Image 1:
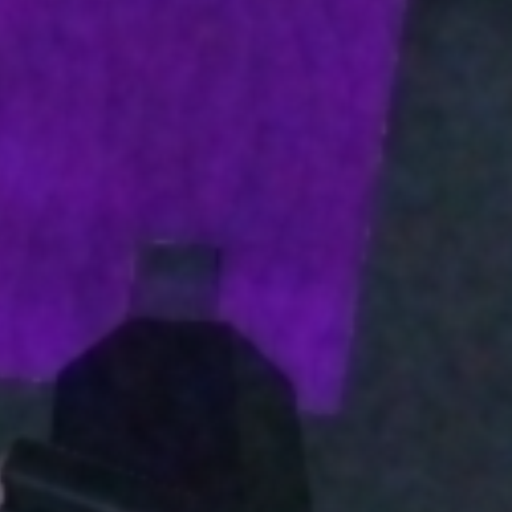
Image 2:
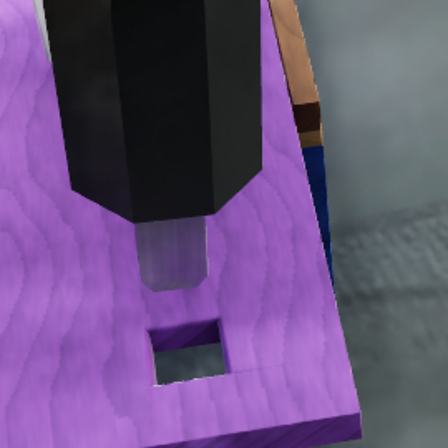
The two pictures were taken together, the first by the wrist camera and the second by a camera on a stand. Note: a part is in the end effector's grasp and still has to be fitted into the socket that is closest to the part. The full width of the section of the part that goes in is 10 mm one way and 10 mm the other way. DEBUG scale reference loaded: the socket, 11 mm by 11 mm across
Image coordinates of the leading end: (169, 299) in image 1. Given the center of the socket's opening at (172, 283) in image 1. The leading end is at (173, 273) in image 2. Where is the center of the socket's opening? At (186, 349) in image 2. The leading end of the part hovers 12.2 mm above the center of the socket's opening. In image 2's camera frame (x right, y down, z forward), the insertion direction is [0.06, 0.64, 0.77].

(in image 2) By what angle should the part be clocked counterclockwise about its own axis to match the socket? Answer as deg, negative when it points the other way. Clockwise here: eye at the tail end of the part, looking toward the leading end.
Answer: -1
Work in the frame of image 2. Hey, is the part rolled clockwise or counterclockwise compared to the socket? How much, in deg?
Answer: counterclockwise, 1 degree
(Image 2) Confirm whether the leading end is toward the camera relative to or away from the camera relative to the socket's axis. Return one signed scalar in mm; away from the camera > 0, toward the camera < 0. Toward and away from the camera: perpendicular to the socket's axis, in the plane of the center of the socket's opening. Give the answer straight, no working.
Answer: 4.6
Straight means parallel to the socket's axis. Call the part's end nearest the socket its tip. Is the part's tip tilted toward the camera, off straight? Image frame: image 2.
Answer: No.
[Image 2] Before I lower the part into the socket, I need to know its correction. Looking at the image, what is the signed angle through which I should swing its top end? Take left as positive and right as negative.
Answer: 5°
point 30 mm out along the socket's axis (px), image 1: (155, 410)
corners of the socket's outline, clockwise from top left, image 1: (132, 239), (220, 249), (211, 325), (125, 315)
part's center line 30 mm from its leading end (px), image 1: (172, 449)
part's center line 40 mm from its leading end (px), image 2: (155, 61)
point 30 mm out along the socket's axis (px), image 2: (157, 206)
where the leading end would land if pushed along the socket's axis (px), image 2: (183, 327)
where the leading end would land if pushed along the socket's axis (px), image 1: (175, 253)
